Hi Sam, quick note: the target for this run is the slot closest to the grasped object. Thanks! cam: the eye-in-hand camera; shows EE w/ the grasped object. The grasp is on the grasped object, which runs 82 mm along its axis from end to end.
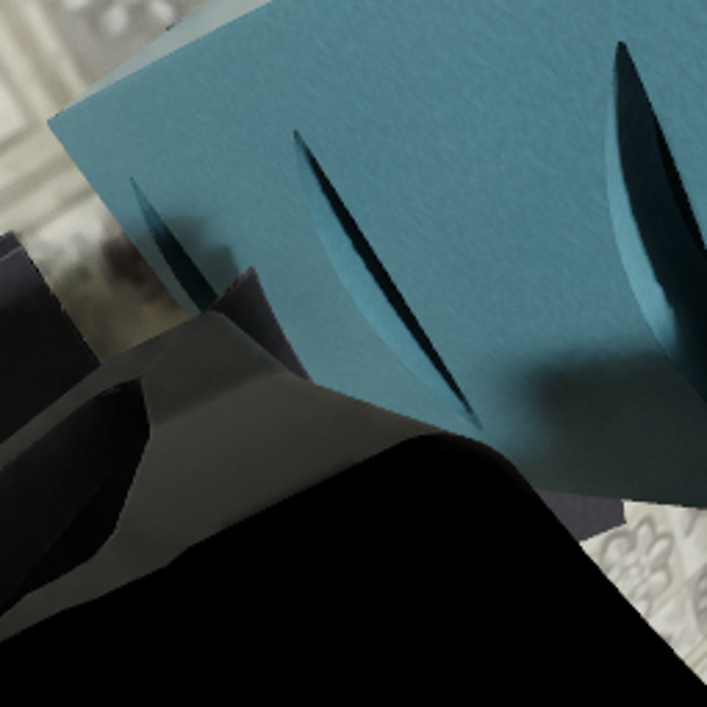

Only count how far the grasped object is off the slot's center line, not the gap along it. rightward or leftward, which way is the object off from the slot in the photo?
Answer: rightward
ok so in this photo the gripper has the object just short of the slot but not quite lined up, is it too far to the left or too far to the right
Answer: too far to the right
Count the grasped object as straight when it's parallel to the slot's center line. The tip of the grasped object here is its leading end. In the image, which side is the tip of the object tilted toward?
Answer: Right
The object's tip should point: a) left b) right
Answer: a
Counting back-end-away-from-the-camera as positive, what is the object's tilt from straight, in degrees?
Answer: 6 degrees
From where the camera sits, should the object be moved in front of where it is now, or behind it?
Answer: in front
